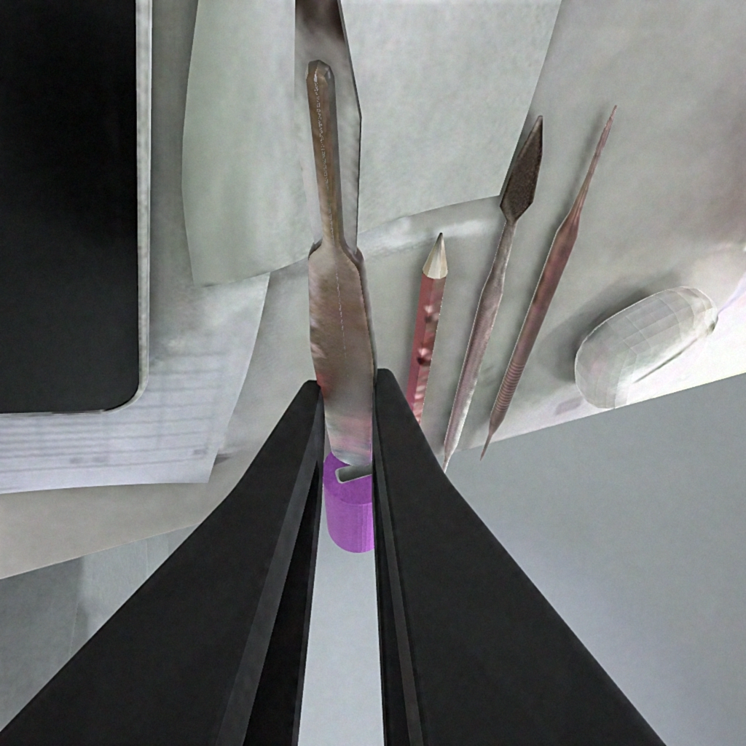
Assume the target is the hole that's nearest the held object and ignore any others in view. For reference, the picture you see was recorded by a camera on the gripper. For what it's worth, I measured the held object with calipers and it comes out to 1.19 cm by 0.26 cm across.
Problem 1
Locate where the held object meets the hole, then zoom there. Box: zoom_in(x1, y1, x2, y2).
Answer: zoom_in(230, 340, 470, 580)
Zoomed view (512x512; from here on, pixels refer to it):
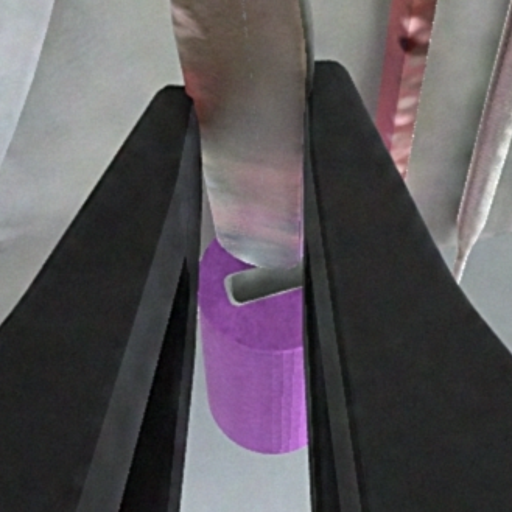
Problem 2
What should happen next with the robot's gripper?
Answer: Swing the held object's tail end 18.2° away from the camera, pivoting on its leading end. Turn it 33.5° counterclockwise, as seen from its tail end. Move the held object 2.1 mm right and 4.1 mm away from the camera. Then guide it straight in.
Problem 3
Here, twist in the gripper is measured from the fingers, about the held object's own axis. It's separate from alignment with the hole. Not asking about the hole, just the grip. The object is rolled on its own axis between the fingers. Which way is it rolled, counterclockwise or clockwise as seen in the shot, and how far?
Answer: Clockwise, 15.2°
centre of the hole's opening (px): (274, 278)
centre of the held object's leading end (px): (261, 259)
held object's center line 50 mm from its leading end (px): (253, 154)
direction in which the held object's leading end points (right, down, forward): [-0.02, 0.38, 0.92]
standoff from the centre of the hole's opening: 12.9 mm
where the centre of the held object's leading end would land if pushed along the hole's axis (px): (261, 301)
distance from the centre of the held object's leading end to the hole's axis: 4.6 mm
